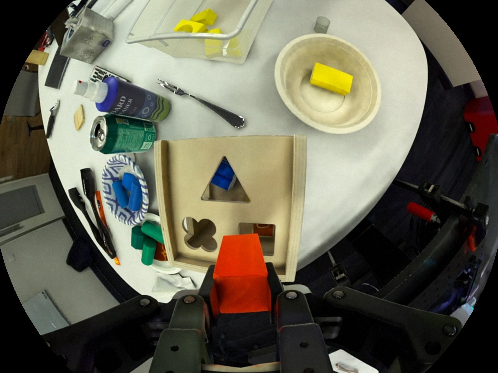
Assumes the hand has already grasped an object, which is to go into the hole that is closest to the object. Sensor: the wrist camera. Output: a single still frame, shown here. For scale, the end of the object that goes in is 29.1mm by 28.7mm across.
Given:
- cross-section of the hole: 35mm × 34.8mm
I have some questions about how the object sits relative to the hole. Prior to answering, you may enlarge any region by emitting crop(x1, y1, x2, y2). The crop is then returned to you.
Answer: crop(180, 210, 310, 340)
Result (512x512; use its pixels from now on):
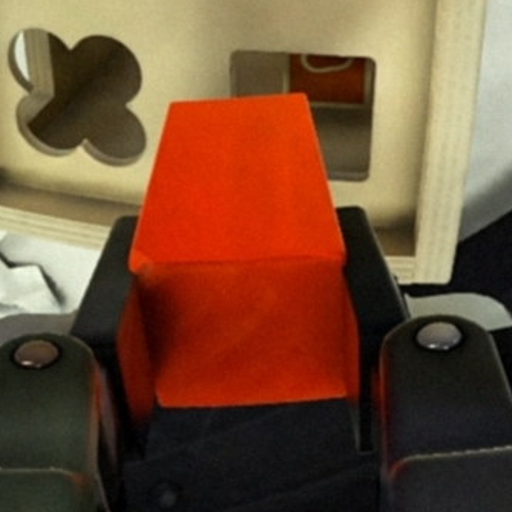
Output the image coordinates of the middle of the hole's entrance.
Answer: [301, 118]
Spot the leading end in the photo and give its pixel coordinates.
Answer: [243, 157]
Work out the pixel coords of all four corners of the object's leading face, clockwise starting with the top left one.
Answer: [168, 100], [305, 89], [313, 207], [184, 217]
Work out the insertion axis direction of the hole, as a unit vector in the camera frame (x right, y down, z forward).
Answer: [0.16, -0.19, 0.97]
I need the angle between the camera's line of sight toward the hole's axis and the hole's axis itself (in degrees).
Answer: 28.8°
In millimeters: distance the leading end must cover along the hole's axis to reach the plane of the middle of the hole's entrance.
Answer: 23.8 mm
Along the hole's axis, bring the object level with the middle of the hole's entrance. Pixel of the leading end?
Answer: [262, 107]
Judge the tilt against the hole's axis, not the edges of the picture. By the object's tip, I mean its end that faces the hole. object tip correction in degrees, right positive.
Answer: 10.2
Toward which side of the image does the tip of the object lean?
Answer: Left
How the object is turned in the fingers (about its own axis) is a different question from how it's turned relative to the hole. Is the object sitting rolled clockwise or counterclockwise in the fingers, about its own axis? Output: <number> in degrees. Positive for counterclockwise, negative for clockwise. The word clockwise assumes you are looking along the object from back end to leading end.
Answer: 1.4
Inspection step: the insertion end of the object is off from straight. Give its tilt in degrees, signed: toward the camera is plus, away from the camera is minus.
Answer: -7.9°
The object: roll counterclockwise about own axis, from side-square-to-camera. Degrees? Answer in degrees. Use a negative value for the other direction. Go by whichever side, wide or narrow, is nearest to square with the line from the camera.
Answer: 3.9
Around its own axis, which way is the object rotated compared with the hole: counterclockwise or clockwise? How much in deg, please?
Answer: counterclockwise, 4.6°
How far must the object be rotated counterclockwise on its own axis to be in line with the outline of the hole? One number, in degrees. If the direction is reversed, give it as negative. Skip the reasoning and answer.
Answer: -4.6
